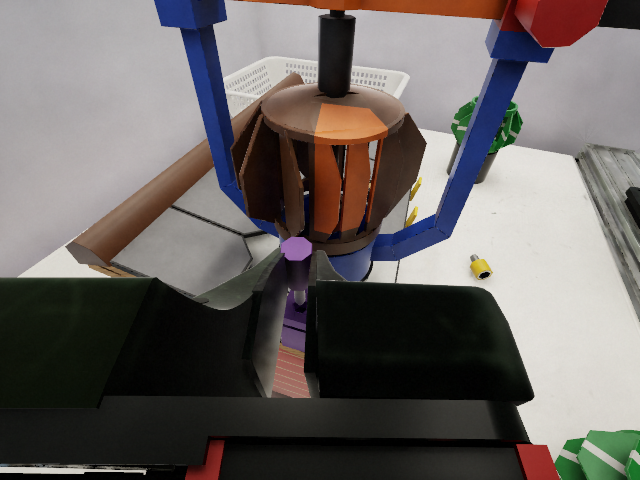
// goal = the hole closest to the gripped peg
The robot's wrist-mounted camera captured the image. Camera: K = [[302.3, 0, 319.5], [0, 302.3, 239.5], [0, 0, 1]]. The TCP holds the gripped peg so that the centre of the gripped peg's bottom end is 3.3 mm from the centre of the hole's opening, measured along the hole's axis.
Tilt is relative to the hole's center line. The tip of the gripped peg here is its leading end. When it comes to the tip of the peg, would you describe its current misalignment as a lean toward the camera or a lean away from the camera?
Away
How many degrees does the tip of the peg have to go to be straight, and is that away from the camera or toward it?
5°, toward the camera
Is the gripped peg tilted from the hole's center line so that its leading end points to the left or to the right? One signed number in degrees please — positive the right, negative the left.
1
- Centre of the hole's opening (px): x=300, y=306
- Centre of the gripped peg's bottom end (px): x=300, y=302
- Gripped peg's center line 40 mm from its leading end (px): x=297, y=260
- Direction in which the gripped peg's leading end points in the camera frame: [-0.01, 0.66, 0.75]
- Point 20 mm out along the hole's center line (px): x=299, y=285
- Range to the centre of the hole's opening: 17.9 cm
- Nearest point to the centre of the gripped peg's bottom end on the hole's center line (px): x=300, y=303
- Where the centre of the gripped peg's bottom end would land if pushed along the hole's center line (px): x=300, y=306
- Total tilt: 5°
